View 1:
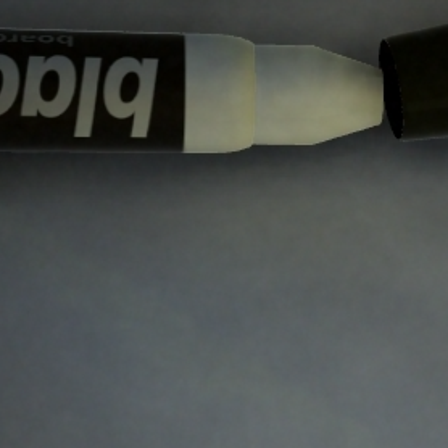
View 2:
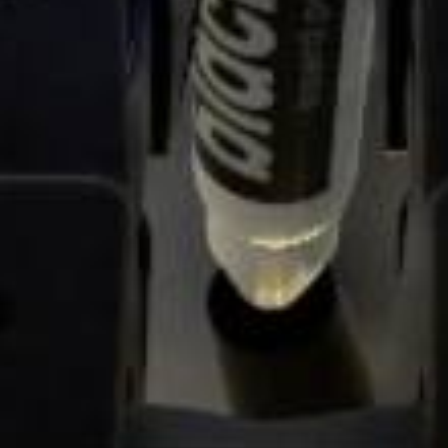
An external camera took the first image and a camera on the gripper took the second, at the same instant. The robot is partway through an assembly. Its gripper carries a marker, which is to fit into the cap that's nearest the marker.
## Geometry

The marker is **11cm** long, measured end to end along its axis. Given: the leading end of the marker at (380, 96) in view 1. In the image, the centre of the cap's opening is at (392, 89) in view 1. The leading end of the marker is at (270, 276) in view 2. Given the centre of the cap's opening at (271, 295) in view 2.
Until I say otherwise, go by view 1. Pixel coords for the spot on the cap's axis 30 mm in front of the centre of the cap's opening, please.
(188, 121)

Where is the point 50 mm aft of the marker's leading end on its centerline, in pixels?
(33, 90)

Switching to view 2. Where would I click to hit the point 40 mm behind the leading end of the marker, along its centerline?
(279, 62)

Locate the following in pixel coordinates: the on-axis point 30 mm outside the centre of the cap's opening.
(222, 136)

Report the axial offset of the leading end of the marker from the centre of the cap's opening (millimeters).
1.6 mm

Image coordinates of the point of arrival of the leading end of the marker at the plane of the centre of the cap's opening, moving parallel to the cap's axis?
(273, 284)

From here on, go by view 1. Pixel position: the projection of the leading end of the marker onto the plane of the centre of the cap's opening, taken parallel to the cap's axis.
(391, 94)

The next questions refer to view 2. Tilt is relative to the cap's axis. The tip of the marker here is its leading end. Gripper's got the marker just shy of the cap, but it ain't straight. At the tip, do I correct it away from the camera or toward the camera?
Toward

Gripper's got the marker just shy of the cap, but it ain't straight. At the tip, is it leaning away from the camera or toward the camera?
Away

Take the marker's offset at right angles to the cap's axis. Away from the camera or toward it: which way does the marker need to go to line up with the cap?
toward

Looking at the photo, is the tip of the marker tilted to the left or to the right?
To the left.

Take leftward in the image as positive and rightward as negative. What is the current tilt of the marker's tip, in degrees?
9.7°
